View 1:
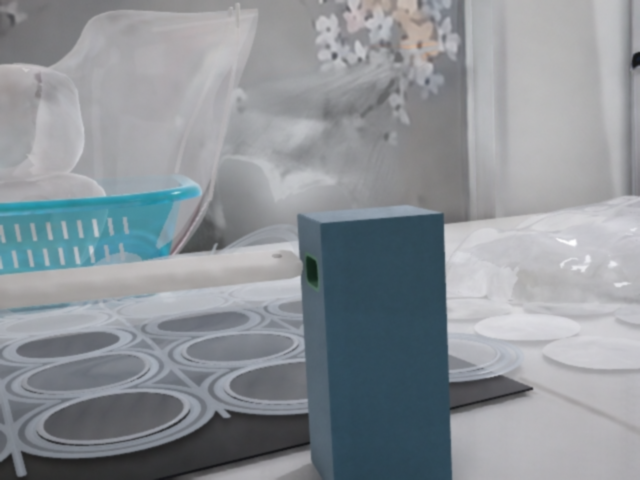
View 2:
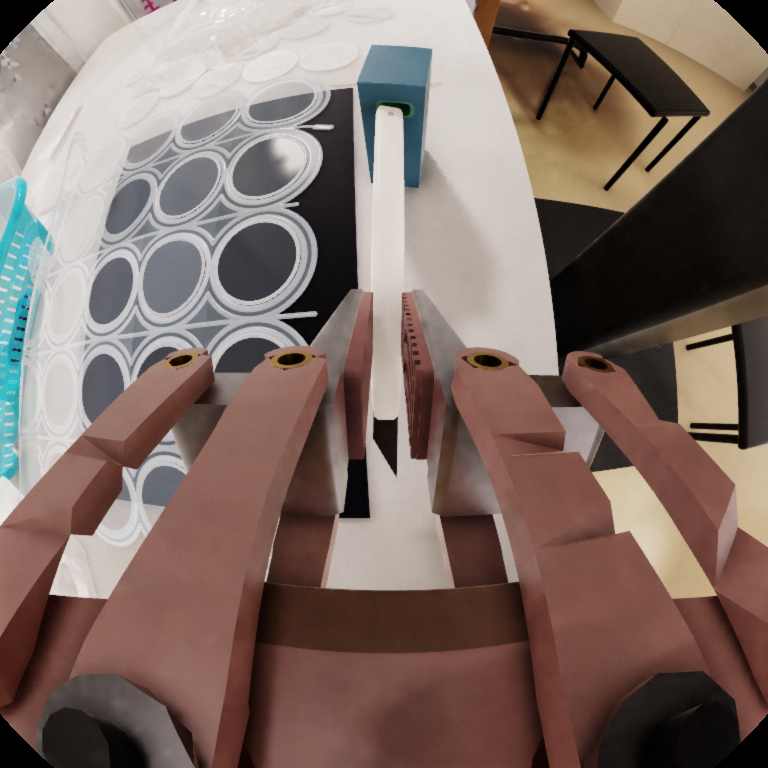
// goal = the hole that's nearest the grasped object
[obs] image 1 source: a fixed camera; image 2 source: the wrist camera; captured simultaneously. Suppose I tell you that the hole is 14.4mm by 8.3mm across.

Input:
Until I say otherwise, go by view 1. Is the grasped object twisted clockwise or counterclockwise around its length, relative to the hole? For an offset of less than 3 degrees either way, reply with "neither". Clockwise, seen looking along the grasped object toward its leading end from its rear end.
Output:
Clockwise
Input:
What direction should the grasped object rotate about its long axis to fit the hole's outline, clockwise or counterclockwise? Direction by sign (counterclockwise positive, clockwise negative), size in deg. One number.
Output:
15
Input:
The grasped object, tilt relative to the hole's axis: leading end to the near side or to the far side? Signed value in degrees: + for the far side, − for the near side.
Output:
8
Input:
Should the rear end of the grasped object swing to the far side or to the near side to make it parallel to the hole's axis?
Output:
Far side
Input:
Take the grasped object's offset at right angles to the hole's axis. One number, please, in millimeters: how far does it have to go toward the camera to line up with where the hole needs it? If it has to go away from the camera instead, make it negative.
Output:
+1.5 mm
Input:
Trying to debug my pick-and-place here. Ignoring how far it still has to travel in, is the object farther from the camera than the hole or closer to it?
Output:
Farther
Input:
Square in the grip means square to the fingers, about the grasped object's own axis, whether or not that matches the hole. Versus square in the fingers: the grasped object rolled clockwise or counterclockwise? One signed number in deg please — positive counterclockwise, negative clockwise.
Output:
-13
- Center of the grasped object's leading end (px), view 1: (298, 262)
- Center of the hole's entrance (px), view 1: (311, 271)
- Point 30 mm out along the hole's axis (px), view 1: (211, 281)
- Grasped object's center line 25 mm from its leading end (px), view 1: (217, 270)
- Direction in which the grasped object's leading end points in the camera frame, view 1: [0.92, -0.08, 0.38]
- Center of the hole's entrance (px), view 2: (395, 109)
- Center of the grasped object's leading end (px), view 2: (389, 109)
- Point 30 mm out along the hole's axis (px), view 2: (384, 151)
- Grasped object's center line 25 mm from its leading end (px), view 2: (389, 144)
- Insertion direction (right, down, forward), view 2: [0.16, -0.99, 0.06]
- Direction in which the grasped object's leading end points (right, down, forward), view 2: [0.01, -1.00, 0.09]
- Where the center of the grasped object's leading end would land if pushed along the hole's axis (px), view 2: (390, 104)
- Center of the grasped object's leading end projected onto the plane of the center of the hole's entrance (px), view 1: (309, 261)
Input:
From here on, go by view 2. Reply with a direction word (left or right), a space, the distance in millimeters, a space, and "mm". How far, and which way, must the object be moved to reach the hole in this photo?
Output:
right 2.5 mm
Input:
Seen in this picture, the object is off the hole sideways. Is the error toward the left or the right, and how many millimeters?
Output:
Toward the left, 2.5 mm
